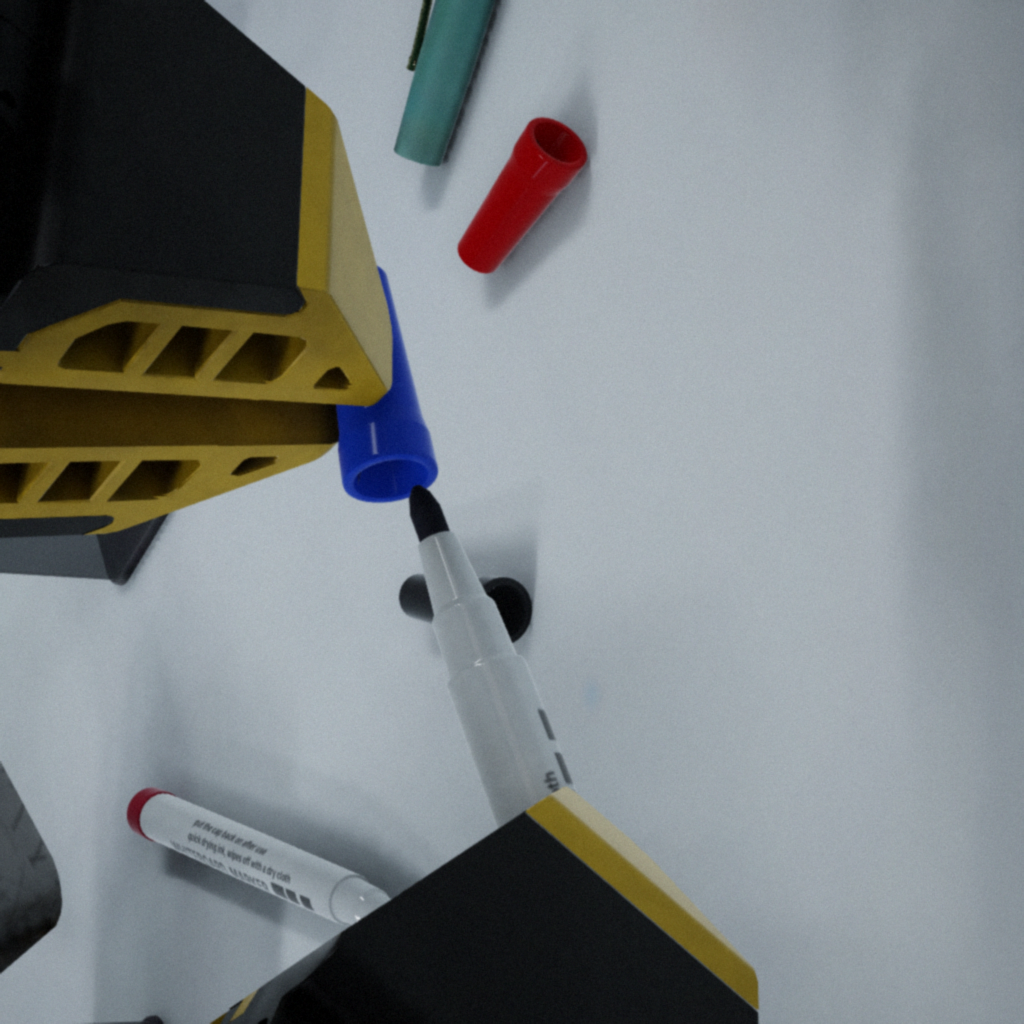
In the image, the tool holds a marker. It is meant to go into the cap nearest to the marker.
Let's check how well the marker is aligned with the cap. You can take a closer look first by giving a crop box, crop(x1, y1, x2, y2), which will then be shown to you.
crop(230, 350, 550, 670)
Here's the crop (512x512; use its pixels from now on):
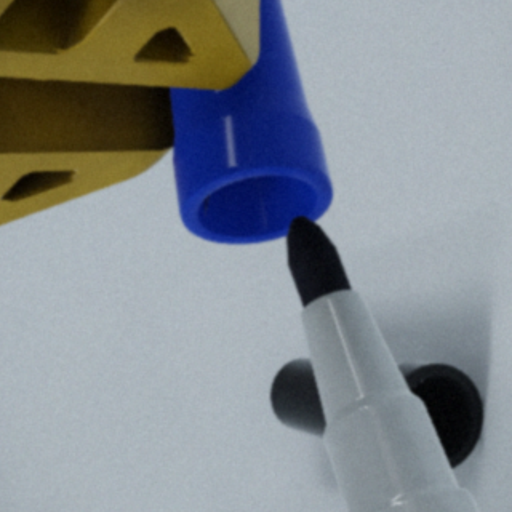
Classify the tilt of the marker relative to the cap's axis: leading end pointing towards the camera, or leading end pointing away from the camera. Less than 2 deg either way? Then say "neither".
Towards
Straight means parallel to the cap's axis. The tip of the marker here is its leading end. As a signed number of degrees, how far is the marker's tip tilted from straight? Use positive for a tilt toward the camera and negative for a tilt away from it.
+7°
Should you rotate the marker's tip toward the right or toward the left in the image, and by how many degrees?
Toward the right, 9°
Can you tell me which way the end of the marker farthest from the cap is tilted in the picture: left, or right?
Right
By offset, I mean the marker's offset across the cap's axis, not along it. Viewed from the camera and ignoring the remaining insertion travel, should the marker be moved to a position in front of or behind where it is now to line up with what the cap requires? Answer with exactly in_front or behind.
behind
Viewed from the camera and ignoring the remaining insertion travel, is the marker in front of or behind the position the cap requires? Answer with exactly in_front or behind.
in_front
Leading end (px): [297, 218]
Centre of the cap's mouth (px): [257, 207]
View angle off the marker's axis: 69 deg
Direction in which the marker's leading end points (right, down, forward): [-0.34, -0.88, 0.34]
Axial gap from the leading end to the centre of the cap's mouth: 0.003 m
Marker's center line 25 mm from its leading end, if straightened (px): [345, 472]
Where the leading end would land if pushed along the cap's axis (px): [292, 191]
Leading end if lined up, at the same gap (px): [262, 234]
